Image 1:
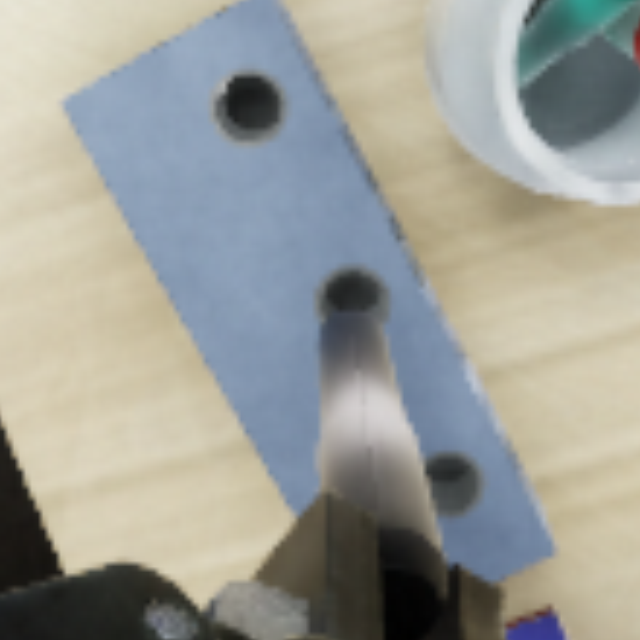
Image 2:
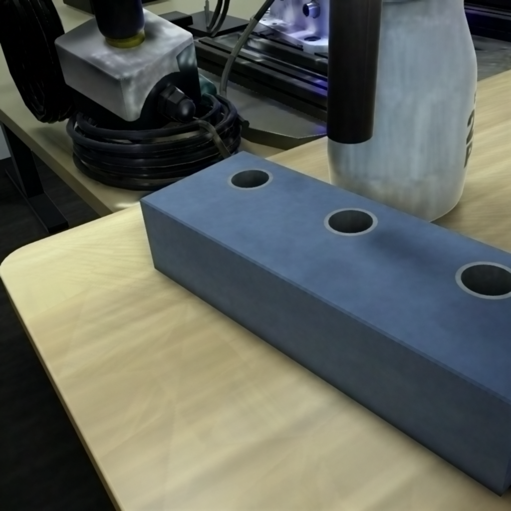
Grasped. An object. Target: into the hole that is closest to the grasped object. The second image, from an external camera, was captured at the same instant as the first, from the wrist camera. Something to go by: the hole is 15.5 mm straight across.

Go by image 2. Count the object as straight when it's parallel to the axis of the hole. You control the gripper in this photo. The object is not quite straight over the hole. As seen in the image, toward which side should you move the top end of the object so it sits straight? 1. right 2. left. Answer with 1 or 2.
2
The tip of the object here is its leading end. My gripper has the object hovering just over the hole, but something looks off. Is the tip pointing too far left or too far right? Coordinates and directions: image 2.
Too far left.
